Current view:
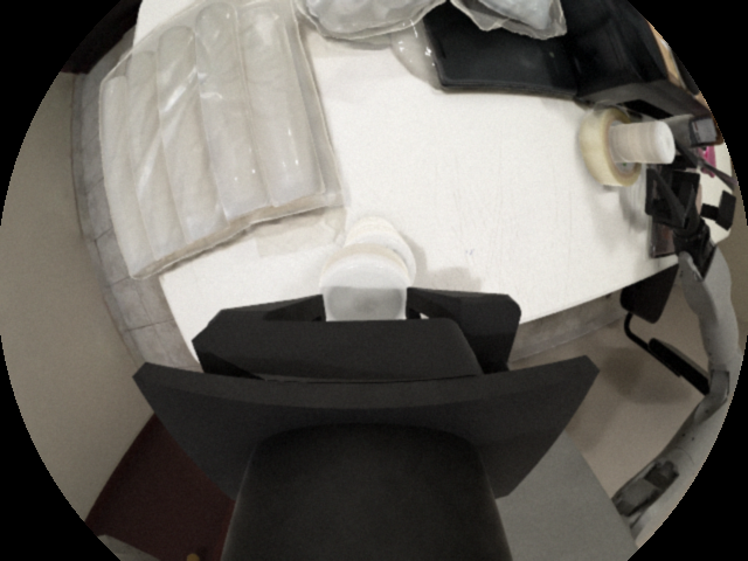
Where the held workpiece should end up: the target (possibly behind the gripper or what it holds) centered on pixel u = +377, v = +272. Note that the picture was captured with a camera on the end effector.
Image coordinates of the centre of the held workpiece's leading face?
(364, 282)
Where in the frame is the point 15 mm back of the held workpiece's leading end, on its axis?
(364, 297)
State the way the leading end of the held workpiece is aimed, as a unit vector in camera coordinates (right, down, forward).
[-0.03, -0.56, 0.83]
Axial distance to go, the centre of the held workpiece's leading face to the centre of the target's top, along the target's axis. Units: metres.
Hard to tell at this size: roughly 0.0090 to 0.0270 m. A closer look would settle it.
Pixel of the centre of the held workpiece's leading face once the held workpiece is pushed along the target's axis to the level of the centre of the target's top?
(364, 276)
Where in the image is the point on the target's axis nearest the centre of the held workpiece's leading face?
(378, 279)
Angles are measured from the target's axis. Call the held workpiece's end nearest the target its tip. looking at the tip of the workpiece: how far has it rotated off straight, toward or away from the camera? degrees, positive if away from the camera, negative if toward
-15°
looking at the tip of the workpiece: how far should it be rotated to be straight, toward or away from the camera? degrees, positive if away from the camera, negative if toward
+15°
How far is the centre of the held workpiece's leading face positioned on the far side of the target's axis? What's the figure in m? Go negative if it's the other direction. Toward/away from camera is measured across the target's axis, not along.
0.0015
